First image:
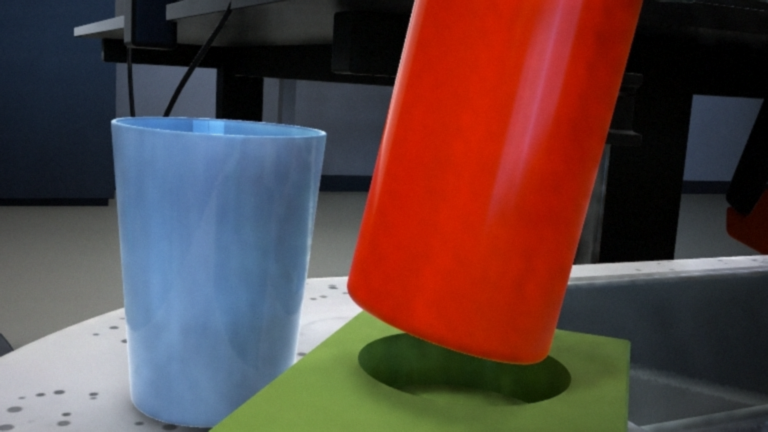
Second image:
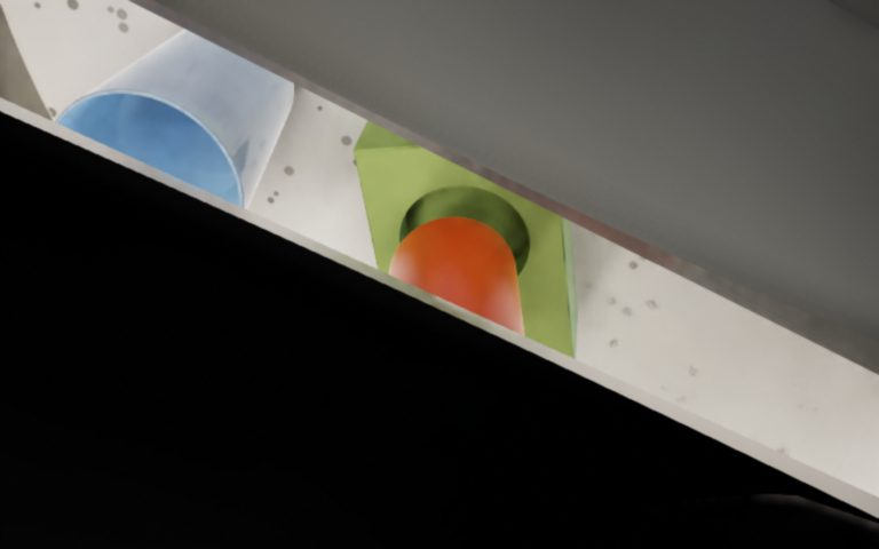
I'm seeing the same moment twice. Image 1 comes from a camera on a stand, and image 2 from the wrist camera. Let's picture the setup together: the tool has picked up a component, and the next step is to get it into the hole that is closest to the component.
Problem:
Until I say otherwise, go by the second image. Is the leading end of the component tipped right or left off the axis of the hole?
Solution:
left
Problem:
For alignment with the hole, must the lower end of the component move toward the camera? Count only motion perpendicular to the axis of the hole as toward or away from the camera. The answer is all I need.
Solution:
yes
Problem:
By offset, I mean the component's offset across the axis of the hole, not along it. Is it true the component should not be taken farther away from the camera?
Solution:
Yes
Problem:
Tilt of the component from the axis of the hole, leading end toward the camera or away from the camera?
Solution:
away
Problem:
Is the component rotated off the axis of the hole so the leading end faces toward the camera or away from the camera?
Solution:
away
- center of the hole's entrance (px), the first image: (463, 364)
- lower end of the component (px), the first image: (443, 326)
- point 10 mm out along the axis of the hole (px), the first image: (468, 307)
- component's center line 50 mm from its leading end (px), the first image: (542, 28)
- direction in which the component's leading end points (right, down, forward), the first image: [-0.30, 0.95, 0.08]
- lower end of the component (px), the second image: (452, 274)
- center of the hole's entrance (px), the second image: (464, 242)
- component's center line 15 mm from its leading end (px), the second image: (455, 297)
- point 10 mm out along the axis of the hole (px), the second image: (459, 262)
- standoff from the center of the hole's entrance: 7.6 mm
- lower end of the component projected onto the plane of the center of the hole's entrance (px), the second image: (456, 259)
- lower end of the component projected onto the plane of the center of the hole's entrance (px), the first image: (440, 370)
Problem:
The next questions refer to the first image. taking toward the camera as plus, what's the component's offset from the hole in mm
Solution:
+4.5 mm
